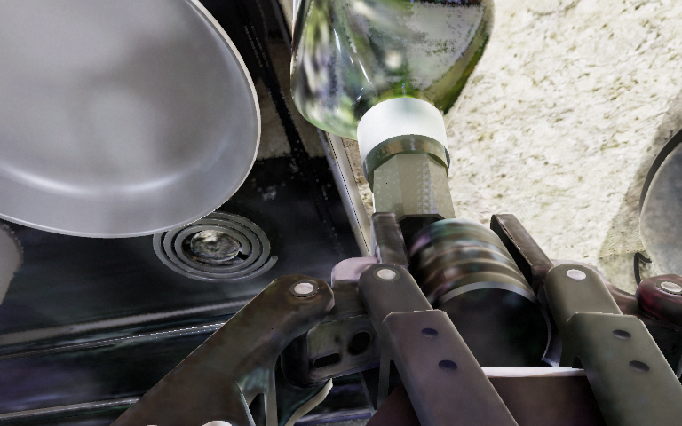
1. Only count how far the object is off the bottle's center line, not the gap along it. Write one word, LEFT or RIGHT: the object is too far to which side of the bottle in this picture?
RIGHT
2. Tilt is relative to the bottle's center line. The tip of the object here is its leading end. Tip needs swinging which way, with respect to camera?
Toward the camera.
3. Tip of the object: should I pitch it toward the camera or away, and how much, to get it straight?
Toward, 26°
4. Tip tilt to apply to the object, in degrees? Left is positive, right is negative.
-5°
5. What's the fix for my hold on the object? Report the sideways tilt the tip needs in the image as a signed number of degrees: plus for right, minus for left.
5°
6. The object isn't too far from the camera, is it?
No, it isn't.
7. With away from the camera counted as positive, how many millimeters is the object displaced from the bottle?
-8.5 mm
